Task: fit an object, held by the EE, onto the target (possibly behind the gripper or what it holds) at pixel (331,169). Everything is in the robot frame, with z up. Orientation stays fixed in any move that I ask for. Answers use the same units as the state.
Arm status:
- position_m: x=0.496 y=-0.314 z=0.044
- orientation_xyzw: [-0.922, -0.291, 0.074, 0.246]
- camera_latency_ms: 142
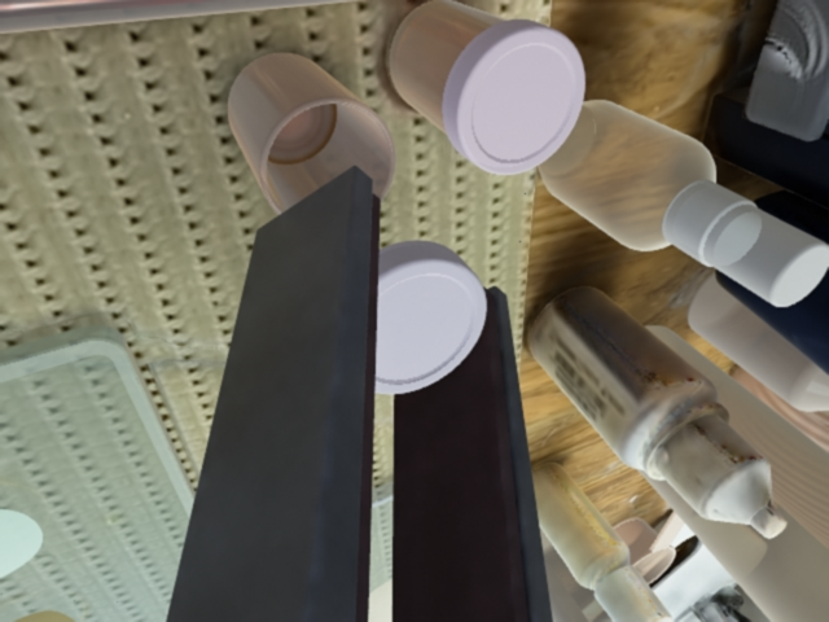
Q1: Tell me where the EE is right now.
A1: x=0.496 y=-0.314 z=0.044

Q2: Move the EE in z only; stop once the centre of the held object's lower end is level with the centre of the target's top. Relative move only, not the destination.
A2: x=0.000 y=0.000 z=-0.017
